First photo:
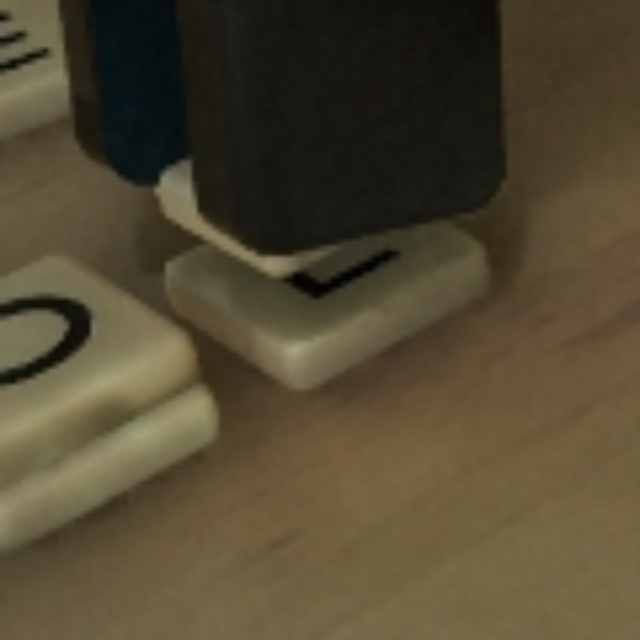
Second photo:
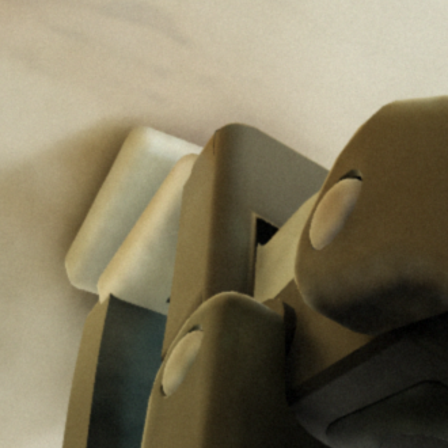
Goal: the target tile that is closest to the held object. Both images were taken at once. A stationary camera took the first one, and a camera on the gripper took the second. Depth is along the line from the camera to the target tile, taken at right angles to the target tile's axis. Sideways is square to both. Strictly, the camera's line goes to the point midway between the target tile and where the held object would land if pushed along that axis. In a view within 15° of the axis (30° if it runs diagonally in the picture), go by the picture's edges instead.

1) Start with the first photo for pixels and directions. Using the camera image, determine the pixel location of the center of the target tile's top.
(322, 252)
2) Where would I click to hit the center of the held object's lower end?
(326, 192)
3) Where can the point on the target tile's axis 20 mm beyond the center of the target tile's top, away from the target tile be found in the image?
(263, 31)
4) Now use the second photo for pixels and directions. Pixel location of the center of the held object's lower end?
(217, 249)
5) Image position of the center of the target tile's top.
(182, 242)
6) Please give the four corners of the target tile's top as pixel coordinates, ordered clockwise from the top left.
(141, 138), (299, 197), (219, 335), (63, 288)
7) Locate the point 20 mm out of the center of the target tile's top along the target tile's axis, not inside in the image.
(223, 349)
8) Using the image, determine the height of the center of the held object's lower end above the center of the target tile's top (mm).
7.5 mm
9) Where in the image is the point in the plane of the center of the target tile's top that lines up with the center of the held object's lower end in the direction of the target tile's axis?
(202, 213)
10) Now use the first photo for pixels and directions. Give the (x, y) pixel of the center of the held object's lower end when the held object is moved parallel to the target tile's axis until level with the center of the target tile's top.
(347, 272)
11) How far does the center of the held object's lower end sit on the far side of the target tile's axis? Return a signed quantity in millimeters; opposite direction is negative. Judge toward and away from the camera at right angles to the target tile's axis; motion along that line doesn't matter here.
-3.8
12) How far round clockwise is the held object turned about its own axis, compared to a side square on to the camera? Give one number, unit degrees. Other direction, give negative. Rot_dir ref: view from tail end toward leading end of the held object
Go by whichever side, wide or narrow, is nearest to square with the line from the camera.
-22.0
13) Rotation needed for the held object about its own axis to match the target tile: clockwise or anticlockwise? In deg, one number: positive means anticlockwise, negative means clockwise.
2.6
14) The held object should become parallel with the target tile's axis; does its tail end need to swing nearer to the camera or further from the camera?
Nearer
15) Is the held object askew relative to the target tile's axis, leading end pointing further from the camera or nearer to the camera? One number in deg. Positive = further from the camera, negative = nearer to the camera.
-5.3
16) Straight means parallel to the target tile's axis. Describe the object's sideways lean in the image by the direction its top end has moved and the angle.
Left, 4.6°
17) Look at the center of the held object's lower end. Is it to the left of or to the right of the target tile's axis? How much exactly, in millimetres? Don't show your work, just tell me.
Right, 1.5 mm
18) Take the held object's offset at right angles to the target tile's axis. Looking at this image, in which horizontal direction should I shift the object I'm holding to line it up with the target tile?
To the left.
